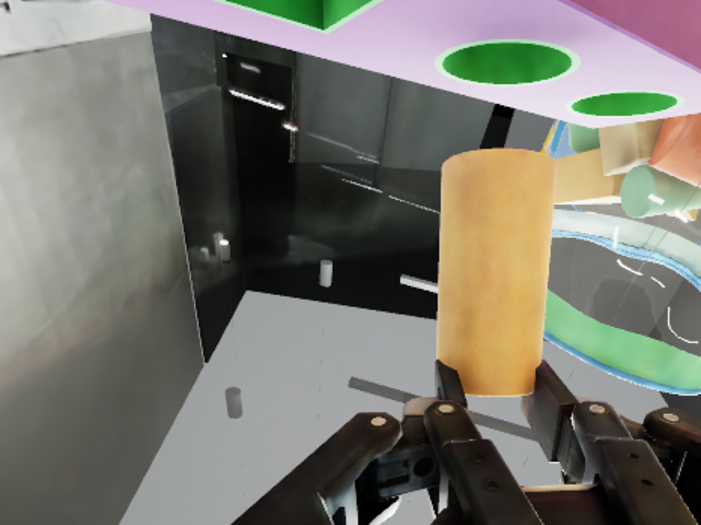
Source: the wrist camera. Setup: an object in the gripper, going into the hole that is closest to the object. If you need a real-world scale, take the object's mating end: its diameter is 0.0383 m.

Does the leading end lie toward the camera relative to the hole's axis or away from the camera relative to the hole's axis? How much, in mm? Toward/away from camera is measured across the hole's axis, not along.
toward, 4 mm
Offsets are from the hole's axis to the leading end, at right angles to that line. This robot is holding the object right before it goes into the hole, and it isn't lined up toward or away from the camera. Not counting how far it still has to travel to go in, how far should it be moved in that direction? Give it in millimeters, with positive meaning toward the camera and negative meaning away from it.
-4 mm
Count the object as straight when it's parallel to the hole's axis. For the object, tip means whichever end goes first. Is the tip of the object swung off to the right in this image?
No.
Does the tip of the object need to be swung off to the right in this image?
Yes.
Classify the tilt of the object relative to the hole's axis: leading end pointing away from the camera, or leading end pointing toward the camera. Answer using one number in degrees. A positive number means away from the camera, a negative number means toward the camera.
8.2
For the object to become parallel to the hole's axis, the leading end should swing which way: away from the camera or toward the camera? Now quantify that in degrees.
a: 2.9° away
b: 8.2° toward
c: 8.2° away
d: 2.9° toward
b
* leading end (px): (498, 165)
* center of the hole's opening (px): (506, 66)
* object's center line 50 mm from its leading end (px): (491, 317)
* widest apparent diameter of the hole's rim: 130 px
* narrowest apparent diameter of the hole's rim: 42 px
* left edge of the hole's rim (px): (442, 66)
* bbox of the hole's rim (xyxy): [442, 42, 572, 84]
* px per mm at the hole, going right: 3.2
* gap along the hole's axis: 29 mm
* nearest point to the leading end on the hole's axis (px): (498, 166)
